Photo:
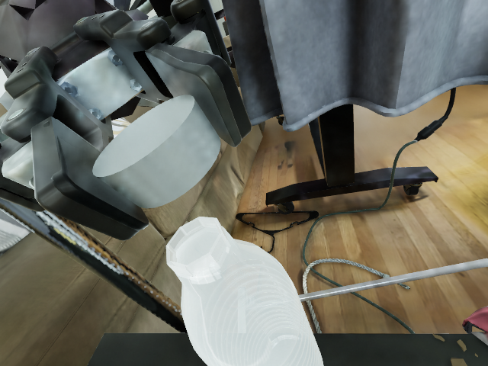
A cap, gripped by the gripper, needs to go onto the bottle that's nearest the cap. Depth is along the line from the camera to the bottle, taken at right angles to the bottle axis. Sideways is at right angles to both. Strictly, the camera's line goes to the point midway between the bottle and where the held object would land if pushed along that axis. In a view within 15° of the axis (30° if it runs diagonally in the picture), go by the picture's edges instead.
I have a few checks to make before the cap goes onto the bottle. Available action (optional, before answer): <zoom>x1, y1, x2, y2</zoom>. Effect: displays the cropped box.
<zoom>90, 70, 320, 300</zoom>
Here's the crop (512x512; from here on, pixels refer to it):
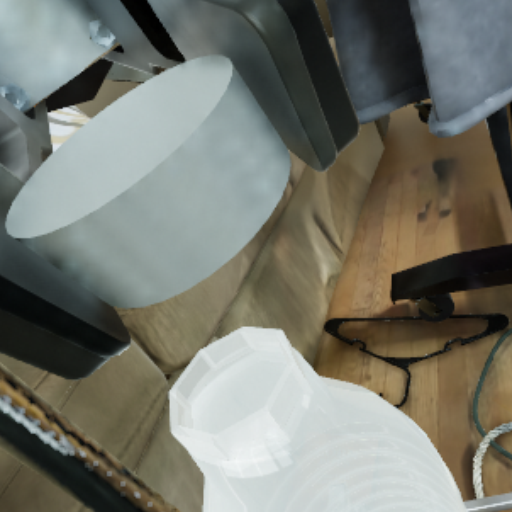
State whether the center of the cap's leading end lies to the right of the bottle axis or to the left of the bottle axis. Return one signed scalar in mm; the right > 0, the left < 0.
8.9
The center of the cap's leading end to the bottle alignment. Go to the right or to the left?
Left
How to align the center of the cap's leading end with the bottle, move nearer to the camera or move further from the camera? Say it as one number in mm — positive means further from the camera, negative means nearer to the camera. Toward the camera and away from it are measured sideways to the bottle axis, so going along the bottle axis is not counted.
7.3
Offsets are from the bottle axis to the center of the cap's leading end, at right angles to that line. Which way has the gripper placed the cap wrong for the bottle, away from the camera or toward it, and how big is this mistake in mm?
Toward the camera, 7.3 mm.
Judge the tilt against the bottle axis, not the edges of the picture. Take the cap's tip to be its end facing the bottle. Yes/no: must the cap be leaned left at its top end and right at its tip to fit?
no
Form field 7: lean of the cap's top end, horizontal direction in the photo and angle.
Left, 11°
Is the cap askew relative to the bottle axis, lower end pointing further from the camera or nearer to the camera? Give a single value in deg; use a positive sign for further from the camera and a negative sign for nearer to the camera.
5
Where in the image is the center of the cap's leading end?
[190, 210]
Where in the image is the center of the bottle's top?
[230, 377]
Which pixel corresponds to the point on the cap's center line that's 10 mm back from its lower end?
[132, 149]
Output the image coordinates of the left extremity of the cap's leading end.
[96, 289]
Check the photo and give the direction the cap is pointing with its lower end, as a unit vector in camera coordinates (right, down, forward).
[0.42, 0.62, 0.66]
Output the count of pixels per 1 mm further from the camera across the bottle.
3.7
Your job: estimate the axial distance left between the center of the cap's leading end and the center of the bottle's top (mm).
32.6 mm
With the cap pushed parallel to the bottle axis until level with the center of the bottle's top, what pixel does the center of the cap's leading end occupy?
[289, 368]
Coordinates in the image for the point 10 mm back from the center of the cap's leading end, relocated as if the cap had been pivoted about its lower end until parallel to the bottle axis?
[145, 139]
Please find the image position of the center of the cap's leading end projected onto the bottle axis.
[117, 230]
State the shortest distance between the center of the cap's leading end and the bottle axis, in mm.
11.5 mm
